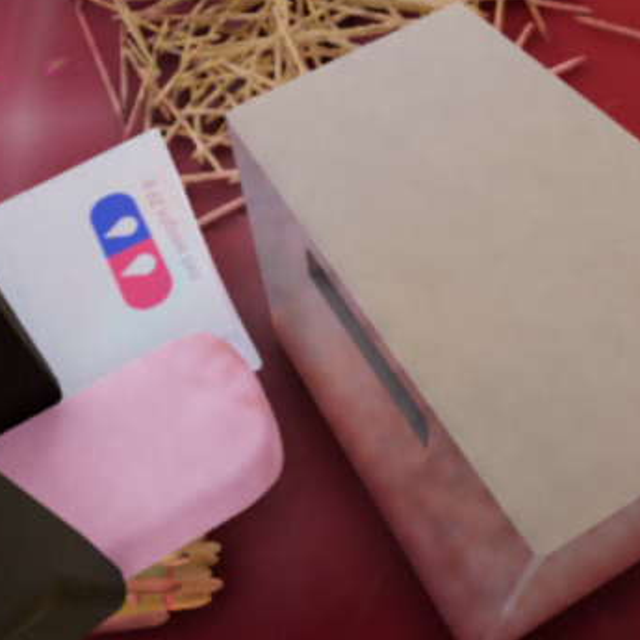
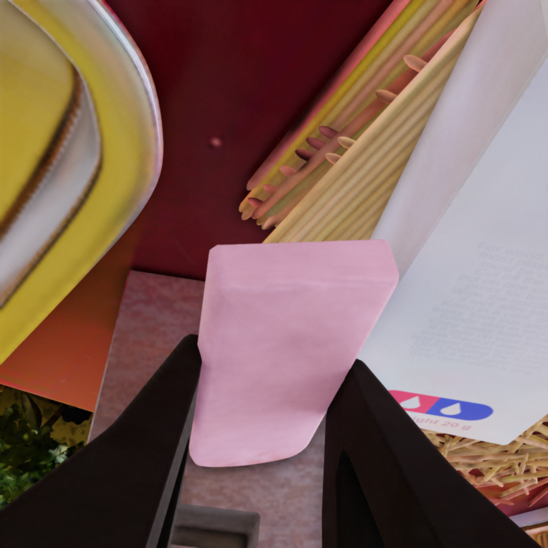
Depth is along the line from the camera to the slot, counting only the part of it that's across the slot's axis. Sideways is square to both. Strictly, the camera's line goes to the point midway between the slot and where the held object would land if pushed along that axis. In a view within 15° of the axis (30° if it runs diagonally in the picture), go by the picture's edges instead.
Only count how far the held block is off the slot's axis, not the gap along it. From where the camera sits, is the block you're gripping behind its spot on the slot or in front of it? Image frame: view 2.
Behind

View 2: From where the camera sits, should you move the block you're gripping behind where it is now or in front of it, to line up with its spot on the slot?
In front

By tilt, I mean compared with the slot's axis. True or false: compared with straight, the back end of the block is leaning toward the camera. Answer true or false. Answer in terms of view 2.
false

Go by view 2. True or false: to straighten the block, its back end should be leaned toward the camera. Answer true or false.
true

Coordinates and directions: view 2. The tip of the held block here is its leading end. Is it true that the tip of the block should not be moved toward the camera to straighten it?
Yes

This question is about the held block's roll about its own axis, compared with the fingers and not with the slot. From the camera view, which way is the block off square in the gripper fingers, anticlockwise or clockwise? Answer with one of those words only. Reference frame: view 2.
anticlockwise

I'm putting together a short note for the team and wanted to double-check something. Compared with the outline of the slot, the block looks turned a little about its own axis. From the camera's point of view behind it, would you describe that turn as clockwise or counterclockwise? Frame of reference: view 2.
Counterclockwise

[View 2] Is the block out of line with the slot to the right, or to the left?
right

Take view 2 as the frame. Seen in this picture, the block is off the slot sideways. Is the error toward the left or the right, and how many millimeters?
Toward the right, 3 mm
